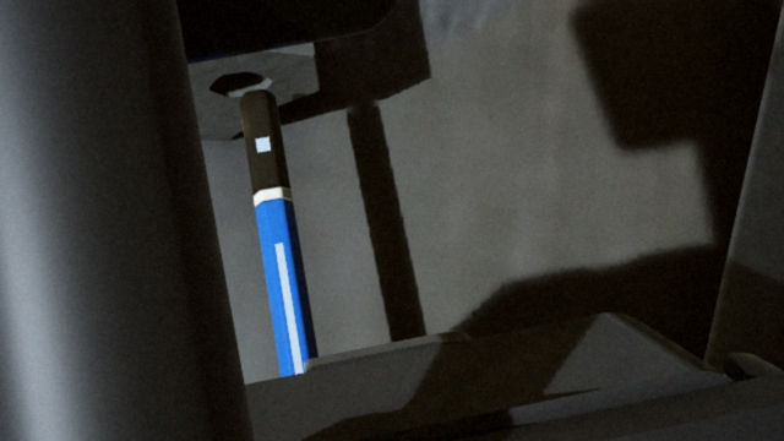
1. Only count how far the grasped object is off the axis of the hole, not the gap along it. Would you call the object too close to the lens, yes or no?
Yes
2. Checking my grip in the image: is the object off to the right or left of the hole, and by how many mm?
Right, 3.1 mm
